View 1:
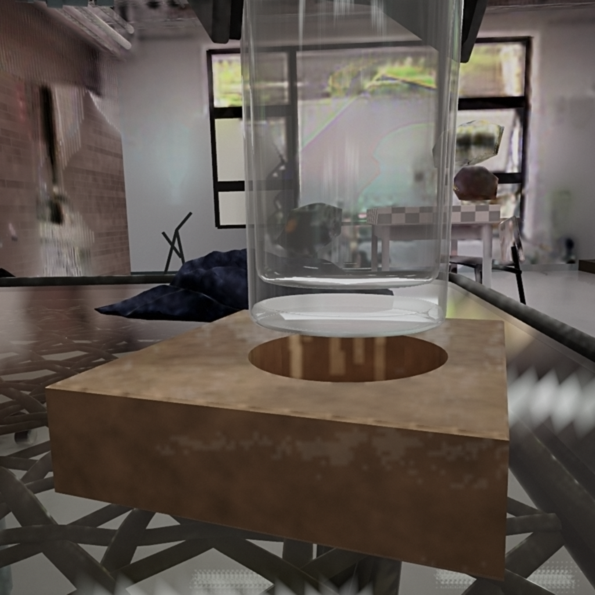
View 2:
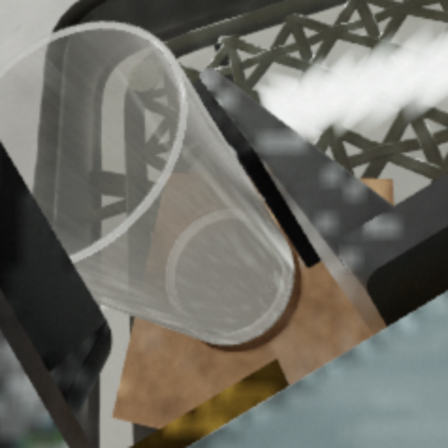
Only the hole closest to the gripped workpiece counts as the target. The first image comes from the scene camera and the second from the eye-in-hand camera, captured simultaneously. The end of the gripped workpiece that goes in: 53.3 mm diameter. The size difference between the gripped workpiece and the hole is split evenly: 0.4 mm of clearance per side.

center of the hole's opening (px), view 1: (346, 352)
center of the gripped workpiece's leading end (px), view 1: (345, 321)
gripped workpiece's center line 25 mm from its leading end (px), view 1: (346, 228)
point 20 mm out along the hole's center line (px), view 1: (345, 280)
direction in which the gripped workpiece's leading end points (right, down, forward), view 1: [0.00, 0.99, 0.12]
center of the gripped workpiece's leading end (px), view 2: (228, 273)
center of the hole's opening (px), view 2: (234, 280)
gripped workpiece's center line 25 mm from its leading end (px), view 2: (208, 256)
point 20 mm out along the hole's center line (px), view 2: (220, 265)
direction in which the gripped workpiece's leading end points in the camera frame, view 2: [0.36, 0.47, 0.80]
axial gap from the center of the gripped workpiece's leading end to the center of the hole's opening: 9 mm
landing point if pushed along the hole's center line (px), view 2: (234, 280)
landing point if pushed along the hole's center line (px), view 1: (346, 352)

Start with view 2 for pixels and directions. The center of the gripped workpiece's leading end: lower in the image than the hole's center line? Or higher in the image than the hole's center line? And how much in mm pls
0 mm

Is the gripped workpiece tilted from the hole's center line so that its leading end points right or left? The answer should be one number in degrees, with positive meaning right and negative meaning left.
1

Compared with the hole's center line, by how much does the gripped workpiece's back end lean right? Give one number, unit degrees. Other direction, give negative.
-1

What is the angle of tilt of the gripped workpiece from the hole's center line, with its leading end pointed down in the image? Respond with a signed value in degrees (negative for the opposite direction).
-2
